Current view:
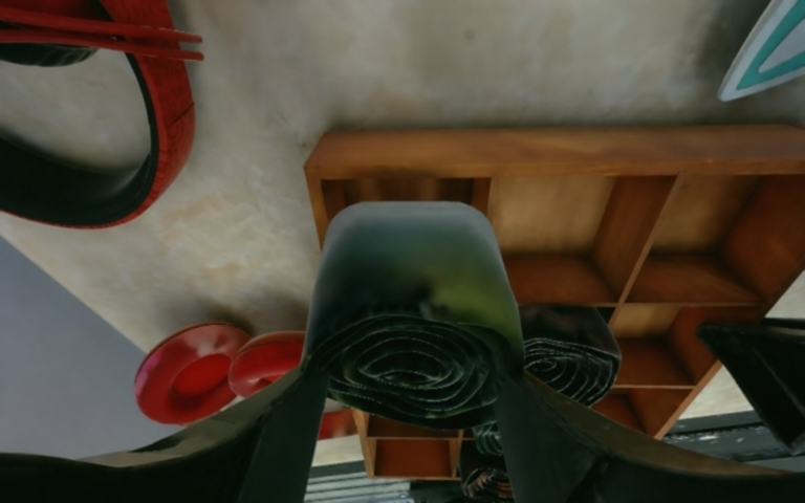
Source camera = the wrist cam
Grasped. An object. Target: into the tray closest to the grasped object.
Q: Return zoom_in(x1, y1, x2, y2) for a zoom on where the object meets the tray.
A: zoom_in(210, 113, 600, 503)
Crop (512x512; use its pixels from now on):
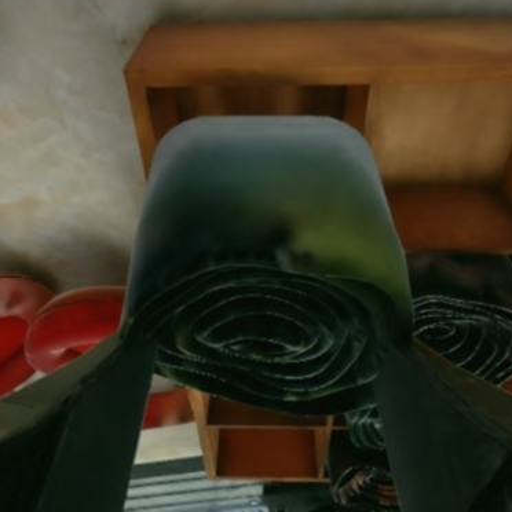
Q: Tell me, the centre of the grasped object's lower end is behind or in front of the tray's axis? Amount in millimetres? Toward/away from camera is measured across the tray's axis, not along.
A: In front, 0.9 mm
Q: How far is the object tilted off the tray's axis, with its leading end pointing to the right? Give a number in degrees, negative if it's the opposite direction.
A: 0
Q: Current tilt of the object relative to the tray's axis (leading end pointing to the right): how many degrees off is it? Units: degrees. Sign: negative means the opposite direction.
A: 0
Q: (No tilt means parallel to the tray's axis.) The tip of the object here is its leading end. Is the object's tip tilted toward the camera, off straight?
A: Yes.
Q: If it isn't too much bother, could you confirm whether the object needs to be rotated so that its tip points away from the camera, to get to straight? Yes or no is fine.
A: Yes
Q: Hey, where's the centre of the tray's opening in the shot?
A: (259,177)
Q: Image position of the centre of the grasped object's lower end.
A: (262,201)
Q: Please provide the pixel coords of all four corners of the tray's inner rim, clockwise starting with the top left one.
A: (144,86), (371,83), (348,248), (174,248)
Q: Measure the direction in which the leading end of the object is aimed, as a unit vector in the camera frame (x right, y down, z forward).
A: [0.03, -0.67, 0.74]
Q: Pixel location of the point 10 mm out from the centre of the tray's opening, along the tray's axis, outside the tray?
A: (258,192)
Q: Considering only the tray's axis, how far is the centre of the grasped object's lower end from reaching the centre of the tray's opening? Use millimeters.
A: 16.4 mm
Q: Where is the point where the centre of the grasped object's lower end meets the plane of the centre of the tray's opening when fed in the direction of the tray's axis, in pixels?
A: (263,175)
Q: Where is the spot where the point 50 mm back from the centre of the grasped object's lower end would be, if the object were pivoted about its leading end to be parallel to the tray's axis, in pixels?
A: (260,308)
